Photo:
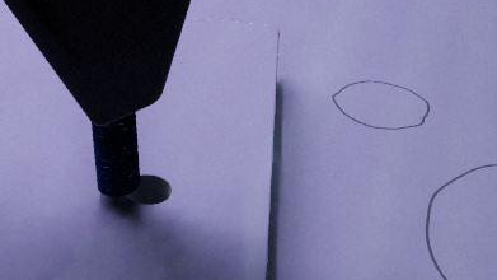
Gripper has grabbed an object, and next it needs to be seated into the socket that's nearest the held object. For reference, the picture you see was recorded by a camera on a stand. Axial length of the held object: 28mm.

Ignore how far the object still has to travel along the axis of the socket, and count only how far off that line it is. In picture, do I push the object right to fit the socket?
Yes
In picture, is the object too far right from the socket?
No
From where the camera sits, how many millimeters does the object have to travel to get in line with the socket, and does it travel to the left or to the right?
5.4 mm, to the right
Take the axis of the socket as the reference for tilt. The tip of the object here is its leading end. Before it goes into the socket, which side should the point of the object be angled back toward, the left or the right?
It should be angled back toward the left.
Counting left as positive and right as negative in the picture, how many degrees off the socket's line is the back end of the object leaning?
4°
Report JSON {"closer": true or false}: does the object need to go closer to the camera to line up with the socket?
{"closer": false}
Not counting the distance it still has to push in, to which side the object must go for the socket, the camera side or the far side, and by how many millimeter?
To the far side, 2.2 mm.
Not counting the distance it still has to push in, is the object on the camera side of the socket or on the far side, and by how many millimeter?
On the camera side, 2.2 mm.
